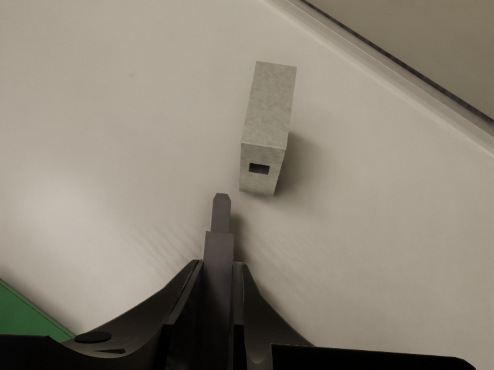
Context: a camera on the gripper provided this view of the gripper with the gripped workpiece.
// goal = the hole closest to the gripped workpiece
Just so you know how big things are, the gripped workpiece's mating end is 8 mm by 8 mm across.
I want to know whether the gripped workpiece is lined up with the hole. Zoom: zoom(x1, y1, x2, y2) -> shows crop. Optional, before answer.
zoom(170, 130, 300, 260)
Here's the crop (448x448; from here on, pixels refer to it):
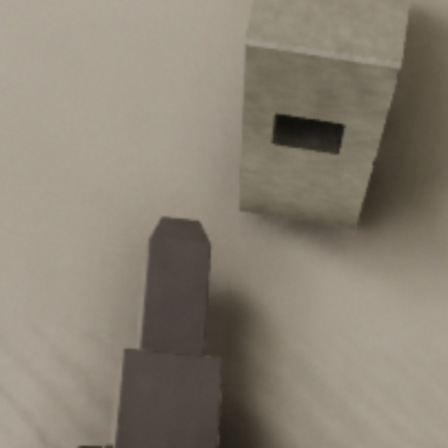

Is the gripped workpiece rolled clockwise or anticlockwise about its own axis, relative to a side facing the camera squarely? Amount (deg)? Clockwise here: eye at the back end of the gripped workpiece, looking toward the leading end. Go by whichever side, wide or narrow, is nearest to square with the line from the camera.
clockwise, 5°

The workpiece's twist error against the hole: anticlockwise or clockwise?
The twist error is clockwise.

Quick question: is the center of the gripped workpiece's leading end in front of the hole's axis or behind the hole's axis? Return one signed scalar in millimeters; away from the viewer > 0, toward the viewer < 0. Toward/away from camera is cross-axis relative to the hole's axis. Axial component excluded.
13.0

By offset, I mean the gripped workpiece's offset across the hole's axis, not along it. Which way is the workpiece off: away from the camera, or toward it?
away

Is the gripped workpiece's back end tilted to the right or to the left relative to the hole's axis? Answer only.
right

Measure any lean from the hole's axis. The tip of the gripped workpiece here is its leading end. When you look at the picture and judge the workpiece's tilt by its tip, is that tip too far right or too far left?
The tip is too far left.

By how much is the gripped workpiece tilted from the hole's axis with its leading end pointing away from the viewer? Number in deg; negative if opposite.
5
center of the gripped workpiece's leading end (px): (178, 225)
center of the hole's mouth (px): (307, 134)
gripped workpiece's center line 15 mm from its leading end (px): (170, 331)
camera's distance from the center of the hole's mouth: 15.5 cm
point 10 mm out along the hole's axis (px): (295, 206)
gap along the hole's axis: 10.3 mm
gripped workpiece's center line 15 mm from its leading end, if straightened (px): (156, 333)
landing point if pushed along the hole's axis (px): (192, 156)
